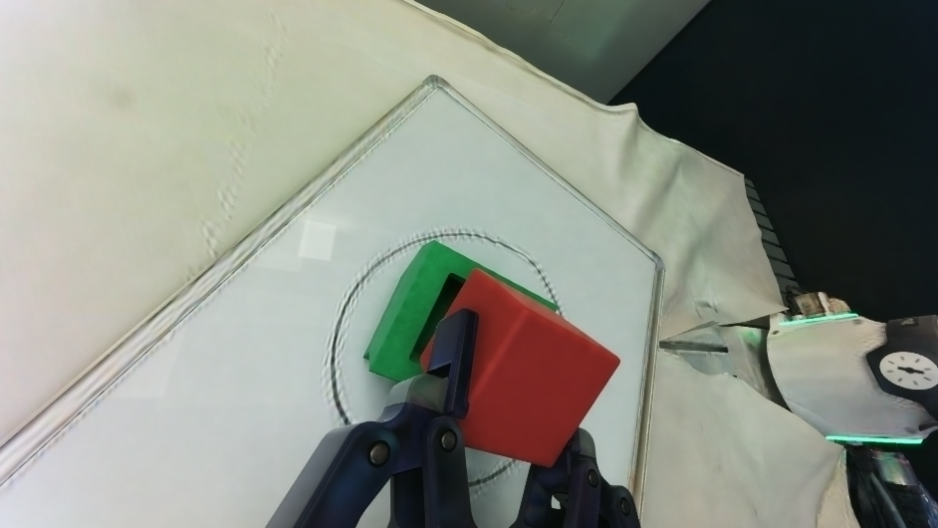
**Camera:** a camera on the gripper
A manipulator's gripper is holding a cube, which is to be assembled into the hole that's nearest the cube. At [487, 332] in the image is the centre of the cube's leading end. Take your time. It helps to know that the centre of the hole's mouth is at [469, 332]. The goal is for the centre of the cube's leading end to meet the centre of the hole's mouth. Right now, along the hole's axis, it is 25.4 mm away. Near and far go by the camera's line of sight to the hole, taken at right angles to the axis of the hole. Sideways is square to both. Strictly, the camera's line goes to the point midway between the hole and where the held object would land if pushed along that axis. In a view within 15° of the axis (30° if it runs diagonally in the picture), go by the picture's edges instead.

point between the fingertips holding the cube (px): [510, 336]
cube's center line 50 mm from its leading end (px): [540, 398]
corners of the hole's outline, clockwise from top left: [450, 271], [524, 309], [488, 391], [407, 359]
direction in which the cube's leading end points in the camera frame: [-0.32, -0.27, 0.91]
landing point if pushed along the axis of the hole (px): [471, 323]

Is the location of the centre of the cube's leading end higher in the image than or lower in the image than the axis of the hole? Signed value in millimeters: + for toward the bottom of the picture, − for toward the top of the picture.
-5.1

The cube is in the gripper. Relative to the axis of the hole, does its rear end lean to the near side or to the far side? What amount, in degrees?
far side, 9°

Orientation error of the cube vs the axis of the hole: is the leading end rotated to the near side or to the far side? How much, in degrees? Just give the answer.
near side, 9°

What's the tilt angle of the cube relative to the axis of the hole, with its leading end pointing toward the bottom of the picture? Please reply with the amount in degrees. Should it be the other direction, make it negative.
-13

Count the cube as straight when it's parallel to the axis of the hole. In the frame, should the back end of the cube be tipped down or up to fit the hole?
up

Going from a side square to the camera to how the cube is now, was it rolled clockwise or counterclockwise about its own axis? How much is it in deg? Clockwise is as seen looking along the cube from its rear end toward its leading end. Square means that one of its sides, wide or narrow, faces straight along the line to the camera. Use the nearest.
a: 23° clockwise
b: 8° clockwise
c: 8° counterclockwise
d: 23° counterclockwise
d

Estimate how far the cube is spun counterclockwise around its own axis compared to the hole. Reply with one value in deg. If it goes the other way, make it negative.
-1
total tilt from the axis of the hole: 16°
